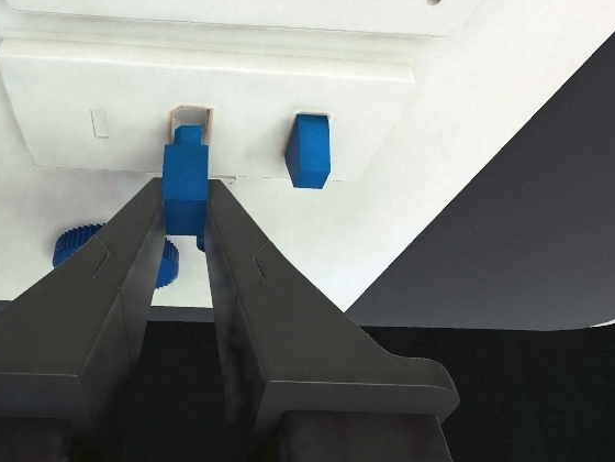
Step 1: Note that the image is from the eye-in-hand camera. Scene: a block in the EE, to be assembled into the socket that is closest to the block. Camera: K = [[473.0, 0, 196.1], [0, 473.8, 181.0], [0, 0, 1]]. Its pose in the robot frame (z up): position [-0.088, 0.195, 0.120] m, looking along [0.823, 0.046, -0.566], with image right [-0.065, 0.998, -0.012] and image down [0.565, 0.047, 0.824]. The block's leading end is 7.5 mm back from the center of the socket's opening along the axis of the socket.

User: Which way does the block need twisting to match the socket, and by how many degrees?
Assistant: Clockwise, 3°
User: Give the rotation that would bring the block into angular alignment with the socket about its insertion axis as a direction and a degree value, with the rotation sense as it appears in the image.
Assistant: clockwise 3 deg
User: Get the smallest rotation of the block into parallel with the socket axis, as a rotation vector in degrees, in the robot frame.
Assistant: [-1, -2, 0]
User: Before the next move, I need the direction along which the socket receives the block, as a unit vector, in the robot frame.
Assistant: [0.00, 0.00, -1.00]
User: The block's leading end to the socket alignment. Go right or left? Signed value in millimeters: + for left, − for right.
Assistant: -0.2
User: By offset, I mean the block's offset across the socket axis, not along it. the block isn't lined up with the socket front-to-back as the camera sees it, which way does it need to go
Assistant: back, away from the camera
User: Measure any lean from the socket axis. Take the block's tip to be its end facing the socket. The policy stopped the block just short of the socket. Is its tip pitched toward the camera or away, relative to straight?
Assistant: Its tip is pitched toward the camera.
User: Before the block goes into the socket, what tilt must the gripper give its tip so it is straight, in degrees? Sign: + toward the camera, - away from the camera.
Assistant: -2°
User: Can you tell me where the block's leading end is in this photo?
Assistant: (188, 142)
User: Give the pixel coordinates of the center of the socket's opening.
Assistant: (189, 130)
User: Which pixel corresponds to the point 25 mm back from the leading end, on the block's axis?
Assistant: (185, 215)
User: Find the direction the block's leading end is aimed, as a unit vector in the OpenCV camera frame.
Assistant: [0.03, -0.85, 0.53]
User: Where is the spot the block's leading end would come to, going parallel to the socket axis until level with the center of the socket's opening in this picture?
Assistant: (189, 123)
